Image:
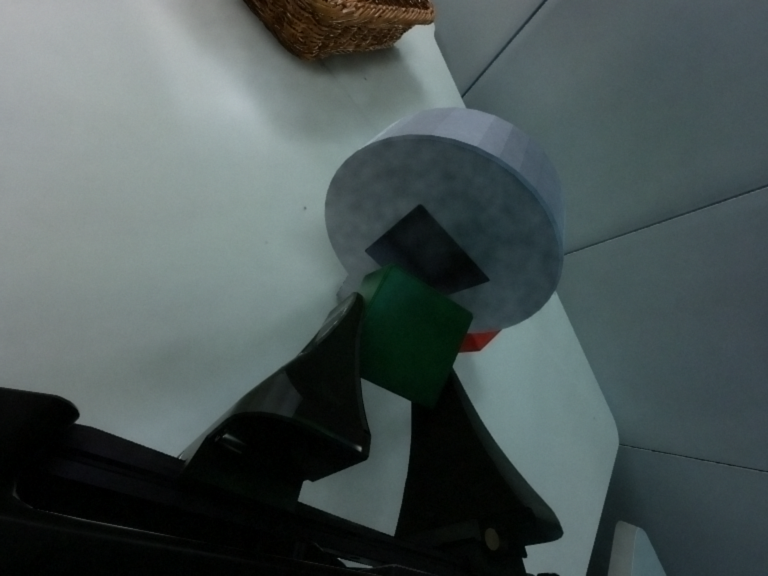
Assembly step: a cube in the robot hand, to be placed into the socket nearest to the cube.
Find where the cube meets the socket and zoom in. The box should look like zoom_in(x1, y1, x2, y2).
zoom_in(320, 160, 580, 420)
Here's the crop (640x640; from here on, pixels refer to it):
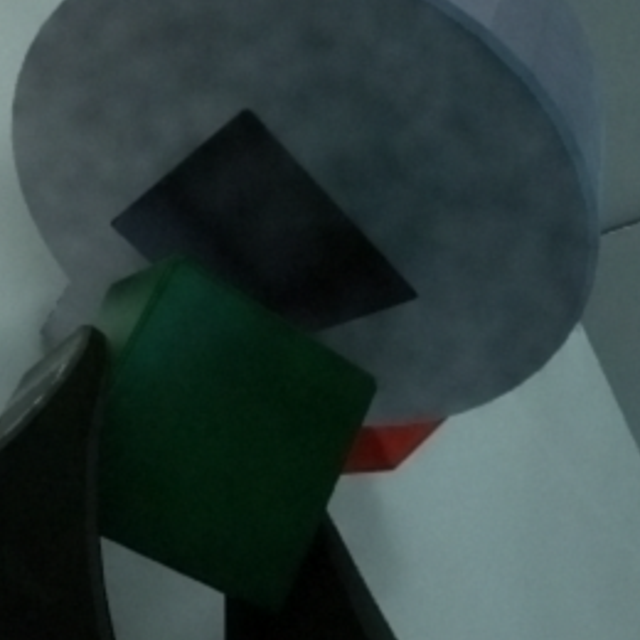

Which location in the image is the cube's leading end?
(229, 324)

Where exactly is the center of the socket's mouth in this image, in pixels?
(247, 256)

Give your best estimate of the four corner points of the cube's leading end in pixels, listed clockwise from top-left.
(111, 281), (177, 249), (384, 380), (263, 371)

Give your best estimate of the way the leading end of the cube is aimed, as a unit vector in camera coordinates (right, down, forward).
[0.46, -0.87, 0.20]

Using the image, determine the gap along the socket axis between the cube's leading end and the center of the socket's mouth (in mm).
12.5 mm

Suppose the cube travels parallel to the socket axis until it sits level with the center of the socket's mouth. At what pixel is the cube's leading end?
(249, 286)

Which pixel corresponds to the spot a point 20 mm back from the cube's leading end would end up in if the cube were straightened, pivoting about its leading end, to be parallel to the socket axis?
(193, 392)

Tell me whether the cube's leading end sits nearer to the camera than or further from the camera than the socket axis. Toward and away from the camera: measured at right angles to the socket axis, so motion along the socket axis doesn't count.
Further

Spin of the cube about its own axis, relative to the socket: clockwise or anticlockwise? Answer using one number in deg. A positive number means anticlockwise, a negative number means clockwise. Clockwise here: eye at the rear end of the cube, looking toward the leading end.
5

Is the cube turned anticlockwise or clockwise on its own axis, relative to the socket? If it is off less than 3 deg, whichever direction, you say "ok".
Anticlockwise

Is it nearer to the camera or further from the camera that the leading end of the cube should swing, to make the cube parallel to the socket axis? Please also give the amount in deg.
Further, 22 deg

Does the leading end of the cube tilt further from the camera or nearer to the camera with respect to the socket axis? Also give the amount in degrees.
Nearer, 22 deg

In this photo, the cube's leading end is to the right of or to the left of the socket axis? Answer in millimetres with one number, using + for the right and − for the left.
3.7

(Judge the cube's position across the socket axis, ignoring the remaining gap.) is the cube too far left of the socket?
no

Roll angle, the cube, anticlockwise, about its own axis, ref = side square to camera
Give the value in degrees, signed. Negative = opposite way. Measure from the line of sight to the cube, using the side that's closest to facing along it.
-21

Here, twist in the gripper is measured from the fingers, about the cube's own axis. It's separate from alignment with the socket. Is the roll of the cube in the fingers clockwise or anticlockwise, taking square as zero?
Anticlockwise
